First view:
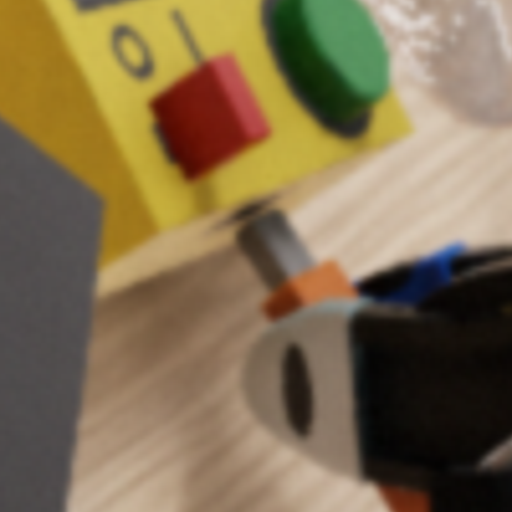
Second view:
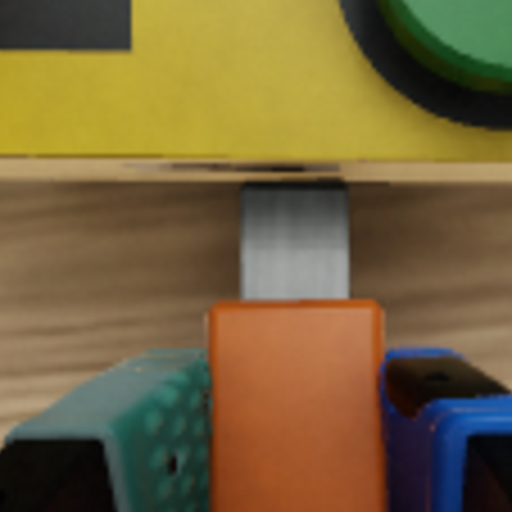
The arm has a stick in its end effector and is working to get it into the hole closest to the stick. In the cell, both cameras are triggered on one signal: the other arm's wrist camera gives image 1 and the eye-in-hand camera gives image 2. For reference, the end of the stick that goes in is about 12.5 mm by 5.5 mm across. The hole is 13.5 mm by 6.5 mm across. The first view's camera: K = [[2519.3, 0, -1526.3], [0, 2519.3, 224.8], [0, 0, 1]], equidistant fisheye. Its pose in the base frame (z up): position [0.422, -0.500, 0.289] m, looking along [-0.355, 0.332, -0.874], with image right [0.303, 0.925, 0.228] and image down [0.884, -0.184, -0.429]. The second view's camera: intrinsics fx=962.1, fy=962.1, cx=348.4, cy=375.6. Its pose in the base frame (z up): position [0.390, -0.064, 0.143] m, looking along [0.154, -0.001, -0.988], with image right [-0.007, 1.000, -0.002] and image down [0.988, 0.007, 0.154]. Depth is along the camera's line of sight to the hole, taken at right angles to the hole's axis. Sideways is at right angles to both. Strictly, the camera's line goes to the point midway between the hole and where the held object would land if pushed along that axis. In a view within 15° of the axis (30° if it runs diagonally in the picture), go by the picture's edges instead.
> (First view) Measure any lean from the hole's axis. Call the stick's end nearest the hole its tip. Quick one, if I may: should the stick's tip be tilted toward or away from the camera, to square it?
Toward

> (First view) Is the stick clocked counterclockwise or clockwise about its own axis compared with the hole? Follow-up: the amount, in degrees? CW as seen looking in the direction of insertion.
Counterclockwise, 1°
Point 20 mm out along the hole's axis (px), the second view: (235,344)
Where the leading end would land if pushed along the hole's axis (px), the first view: (251,213)
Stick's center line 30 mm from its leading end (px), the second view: (298,440)
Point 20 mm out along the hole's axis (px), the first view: (293,310)
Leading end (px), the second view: (295,182)

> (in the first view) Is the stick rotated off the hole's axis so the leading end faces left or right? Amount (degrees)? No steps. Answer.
Left, 9°

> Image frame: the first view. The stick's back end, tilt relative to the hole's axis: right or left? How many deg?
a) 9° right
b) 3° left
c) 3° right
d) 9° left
a
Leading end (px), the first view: (254,219)
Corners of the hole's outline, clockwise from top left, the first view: (213,228), (243,210), (279,195), (250,214)
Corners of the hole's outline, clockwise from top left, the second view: (161,165), (297,166), (300,170), (174,169)
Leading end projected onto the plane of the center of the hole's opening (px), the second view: (295,169)

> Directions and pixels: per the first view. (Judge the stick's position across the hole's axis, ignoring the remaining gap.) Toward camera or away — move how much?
7.5 mm toward the camera.
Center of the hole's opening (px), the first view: (246,212)
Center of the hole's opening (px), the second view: (233,167)
